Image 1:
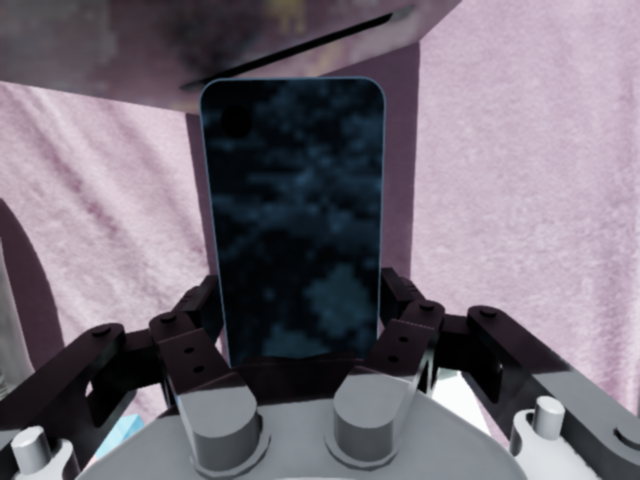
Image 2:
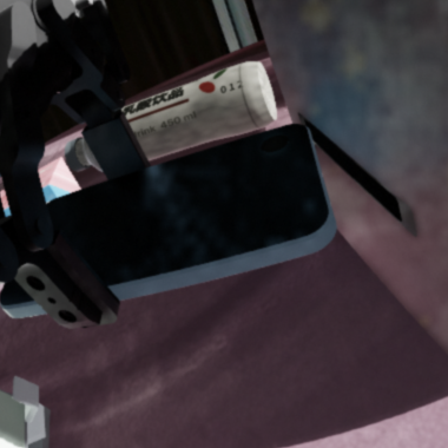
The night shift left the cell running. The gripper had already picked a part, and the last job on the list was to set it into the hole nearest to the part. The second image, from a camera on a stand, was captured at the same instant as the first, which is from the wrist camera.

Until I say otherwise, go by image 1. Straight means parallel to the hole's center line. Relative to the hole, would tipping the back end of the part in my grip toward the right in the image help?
Yes
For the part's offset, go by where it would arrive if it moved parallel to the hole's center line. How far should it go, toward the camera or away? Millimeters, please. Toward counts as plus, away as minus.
+2 mm
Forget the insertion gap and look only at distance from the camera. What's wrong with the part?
Too far from the camera.
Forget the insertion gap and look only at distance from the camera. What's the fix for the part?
Move it toward the camera.
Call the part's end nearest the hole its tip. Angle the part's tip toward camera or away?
toward
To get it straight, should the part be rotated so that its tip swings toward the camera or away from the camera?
Toward the camera
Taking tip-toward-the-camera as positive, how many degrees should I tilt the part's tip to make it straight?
2 degrees
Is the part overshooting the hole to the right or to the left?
left
